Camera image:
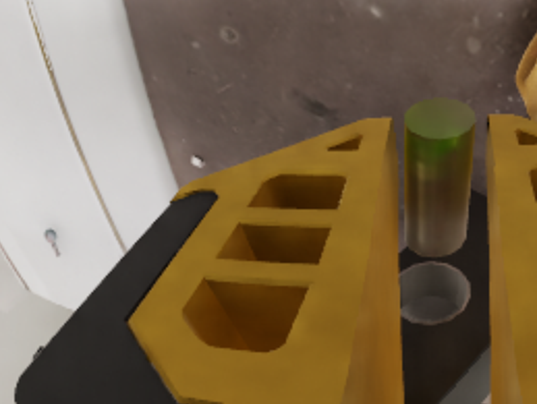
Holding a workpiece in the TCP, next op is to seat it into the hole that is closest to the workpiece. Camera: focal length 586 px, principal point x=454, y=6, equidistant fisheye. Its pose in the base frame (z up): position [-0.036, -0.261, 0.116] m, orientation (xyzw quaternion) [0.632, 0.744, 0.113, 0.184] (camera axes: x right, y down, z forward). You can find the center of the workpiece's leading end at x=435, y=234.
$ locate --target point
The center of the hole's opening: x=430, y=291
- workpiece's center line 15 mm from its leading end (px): x=437, y=172
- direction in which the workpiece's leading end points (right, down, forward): [-0.04, 0.92, 0.39]
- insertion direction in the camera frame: [-0.04, 0.91, 0.41]
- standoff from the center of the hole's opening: 23.5 mm
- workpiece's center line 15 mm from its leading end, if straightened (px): x=436, y=173
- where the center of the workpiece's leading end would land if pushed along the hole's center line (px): x=433, y=308
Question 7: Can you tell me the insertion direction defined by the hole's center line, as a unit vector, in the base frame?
[1.00, 0.09, 0.00]
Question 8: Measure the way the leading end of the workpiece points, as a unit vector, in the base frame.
[1.00, 0.10, 0.02]
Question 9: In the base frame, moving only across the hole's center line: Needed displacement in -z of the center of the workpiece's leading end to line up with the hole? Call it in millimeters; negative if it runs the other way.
+4.4
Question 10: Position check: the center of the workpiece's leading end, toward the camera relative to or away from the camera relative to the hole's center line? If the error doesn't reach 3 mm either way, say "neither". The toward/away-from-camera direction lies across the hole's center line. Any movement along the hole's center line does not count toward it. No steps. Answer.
toward
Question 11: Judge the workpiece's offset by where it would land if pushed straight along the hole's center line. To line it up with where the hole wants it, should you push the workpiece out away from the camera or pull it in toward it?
Push out
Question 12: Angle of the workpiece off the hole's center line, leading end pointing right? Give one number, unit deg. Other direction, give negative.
0
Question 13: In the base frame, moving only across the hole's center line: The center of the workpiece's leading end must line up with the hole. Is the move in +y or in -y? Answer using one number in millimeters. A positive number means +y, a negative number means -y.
-1.3
